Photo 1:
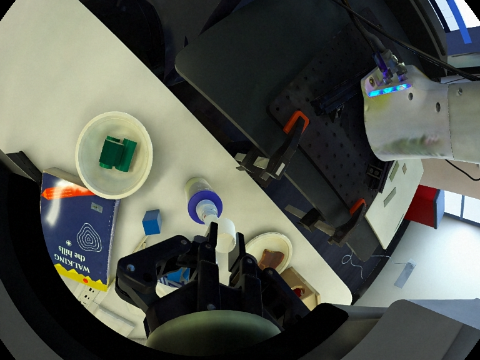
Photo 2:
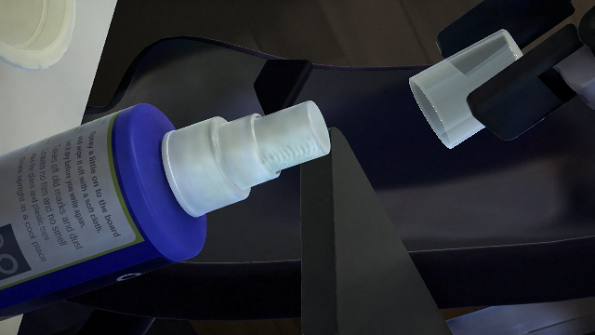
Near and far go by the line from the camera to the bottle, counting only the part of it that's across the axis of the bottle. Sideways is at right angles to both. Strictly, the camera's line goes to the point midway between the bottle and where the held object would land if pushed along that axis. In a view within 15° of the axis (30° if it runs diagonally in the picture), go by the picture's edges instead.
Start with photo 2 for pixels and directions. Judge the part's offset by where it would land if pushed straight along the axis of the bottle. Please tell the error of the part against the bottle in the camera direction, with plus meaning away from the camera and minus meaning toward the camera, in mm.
+2.2 mm
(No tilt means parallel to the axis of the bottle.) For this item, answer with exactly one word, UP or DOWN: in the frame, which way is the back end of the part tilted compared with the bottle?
UP
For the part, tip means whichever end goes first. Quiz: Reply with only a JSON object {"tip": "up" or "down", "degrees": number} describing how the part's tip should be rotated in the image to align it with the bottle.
{"tip": "up", "degrees": 11}
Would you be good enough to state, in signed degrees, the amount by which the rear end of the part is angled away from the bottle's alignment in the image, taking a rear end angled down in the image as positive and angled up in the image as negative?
-11°
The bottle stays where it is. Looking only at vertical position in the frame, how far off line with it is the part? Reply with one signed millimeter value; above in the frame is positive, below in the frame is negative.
-7.3 mm
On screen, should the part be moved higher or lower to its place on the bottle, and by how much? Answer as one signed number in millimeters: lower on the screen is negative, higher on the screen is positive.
+7.3 mm
